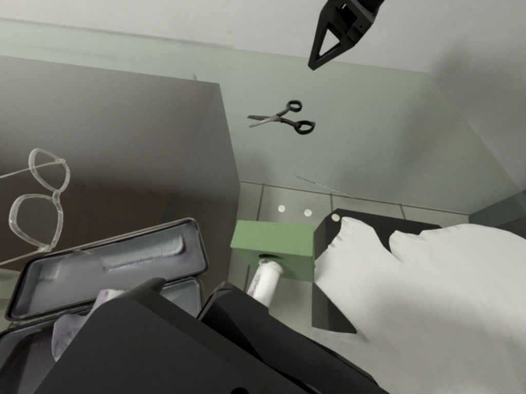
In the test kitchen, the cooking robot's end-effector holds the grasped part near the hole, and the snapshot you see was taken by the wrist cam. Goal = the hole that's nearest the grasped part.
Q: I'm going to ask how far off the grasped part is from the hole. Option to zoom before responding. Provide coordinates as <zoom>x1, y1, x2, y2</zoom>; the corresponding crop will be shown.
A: <zoom>230, 230, 330, 330</zoom>
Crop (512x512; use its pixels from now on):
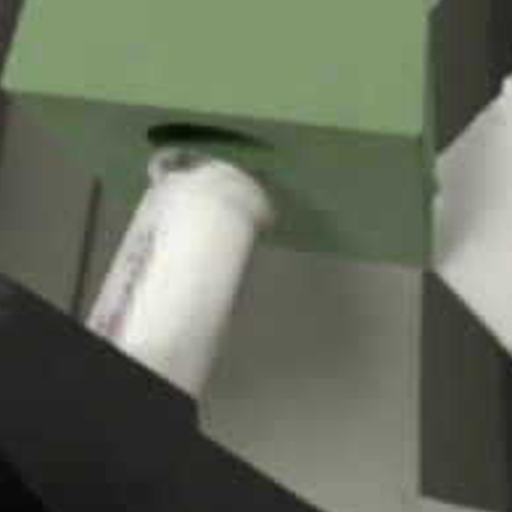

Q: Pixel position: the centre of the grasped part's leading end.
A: (216, 179)

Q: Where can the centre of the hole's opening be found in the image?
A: (216, 147)

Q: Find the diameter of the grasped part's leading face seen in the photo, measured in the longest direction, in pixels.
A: 137 px

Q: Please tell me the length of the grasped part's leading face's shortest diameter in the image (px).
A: 40 px

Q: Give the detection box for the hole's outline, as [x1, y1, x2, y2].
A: [146, 123, 288, 170]

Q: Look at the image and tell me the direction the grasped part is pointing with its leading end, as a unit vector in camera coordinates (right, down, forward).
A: [0.40, -0.73, 0.55]

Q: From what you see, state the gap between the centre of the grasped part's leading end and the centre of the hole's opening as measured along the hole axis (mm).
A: 4.7 mm

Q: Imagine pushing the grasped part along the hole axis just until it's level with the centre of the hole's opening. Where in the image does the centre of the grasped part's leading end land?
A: (221, 150)

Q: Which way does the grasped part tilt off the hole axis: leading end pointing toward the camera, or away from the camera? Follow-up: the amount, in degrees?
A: away, 3°

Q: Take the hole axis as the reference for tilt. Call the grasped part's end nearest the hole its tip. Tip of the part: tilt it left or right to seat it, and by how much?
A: Left by 12°

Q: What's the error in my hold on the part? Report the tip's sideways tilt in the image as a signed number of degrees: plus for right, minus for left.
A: 12°
